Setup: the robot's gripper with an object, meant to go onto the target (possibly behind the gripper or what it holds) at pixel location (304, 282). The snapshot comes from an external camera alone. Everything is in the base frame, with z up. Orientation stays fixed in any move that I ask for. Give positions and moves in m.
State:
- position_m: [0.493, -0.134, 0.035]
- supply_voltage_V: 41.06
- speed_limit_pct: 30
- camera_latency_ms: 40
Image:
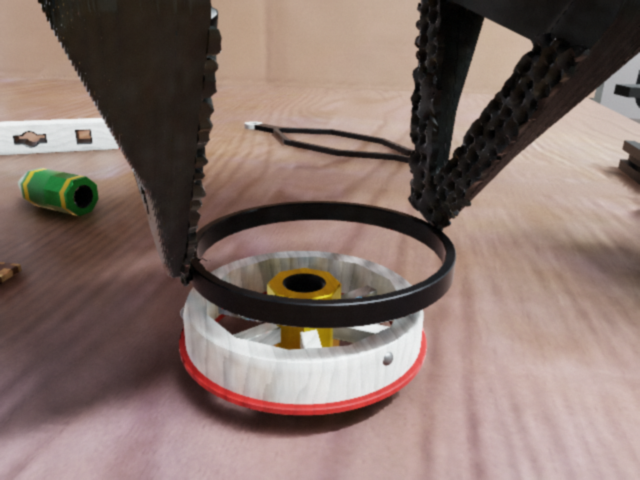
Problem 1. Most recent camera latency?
40 ms
